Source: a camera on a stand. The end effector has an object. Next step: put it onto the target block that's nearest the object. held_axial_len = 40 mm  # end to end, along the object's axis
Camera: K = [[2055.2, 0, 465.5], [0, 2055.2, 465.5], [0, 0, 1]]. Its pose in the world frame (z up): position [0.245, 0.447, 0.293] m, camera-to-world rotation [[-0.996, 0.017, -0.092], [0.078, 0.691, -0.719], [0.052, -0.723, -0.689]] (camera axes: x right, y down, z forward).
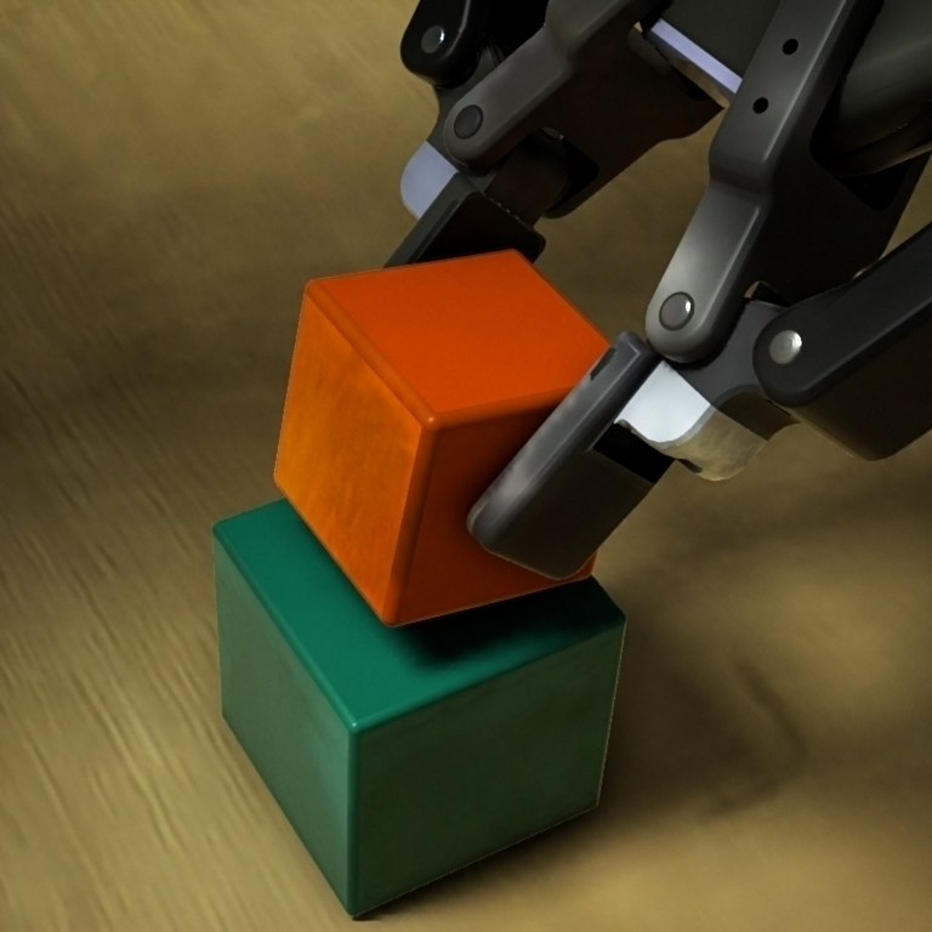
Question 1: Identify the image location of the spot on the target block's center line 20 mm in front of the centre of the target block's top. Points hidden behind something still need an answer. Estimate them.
(421, 479)

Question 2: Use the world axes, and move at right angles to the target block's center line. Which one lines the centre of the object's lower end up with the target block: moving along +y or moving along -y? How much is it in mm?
+y, 2 mm

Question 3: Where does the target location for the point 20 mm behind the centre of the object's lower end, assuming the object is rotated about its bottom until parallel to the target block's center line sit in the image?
(435, 441)

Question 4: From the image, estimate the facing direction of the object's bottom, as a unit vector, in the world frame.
[0.14, 0.12, -0.98]

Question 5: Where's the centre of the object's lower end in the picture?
(430, 531)

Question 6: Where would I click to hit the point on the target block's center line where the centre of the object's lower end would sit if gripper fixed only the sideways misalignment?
(418, 540)

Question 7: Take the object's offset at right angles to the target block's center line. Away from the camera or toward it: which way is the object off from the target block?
away

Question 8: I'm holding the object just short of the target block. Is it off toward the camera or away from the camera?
It's off away from the camera.

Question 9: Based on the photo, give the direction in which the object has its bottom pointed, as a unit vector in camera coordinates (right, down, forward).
[-0.19, 0.79, 0.58]

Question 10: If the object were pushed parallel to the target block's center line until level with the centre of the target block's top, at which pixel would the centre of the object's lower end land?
(429, 559)

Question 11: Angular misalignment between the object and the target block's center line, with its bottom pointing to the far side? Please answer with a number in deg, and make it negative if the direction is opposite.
-8

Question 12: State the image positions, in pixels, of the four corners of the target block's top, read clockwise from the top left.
(207, 520), (472, 425), (632, 615), (352, 732)

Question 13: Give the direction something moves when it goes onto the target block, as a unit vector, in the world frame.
[0.00, 0.00, -1.00]

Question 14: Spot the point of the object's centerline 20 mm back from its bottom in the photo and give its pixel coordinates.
(453, 432)

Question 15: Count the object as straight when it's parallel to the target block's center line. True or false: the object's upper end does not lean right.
false

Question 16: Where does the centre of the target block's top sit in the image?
(416, 567)
